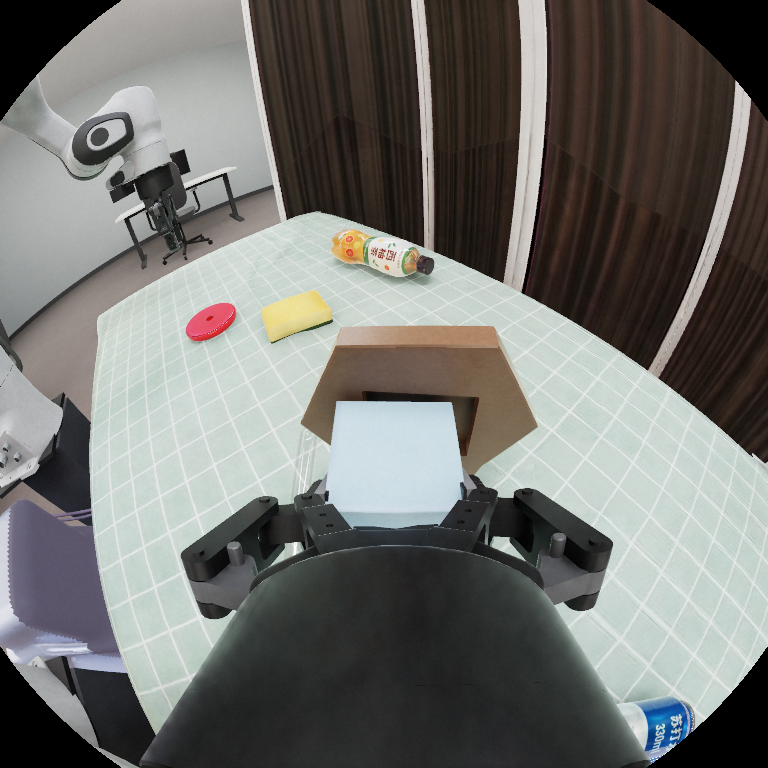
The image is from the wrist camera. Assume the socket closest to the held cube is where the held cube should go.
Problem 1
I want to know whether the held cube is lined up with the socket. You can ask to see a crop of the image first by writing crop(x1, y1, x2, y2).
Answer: crop(230, 300, 500, 570)
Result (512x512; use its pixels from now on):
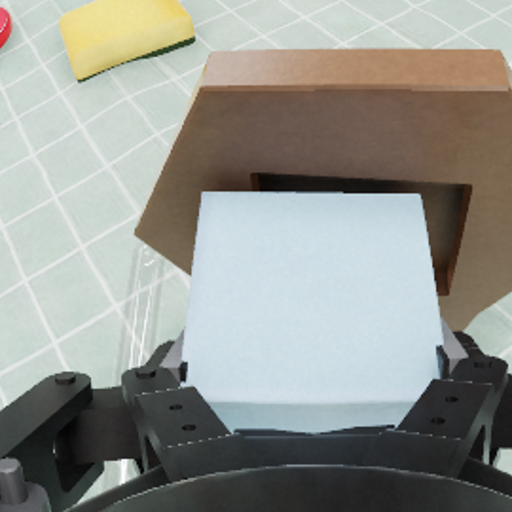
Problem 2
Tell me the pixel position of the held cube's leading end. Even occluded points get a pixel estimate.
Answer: (310, 256)
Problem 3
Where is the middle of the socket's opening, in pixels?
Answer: (357, 243)
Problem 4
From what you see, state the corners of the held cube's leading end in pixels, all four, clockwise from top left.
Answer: (190, 190), (422, 181), (404, 305), (225, 311)
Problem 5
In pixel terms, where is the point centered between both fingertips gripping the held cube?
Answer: (315, 355)
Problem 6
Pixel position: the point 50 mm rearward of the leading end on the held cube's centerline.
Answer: (311, 389)
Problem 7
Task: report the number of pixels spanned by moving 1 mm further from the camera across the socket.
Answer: 1.6
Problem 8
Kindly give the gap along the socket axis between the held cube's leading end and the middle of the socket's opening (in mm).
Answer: 4 mm
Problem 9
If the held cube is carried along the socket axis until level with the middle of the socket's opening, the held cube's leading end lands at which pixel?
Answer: (311, 246)
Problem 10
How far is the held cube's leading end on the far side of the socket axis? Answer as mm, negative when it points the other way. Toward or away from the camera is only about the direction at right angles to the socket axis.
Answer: 4
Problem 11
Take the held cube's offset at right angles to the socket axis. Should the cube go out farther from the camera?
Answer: No
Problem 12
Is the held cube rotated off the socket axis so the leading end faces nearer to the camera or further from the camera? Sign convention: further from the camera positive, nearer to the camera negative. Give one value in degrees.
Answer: 3
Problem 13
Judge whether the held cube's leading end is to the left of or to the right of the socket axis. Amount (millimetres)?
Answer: Left, 16 mm
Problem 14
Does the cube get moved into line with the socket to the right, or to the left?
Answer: right
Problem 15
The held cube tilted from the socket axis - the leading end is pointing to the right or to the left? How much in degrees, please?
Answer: Left, 5°
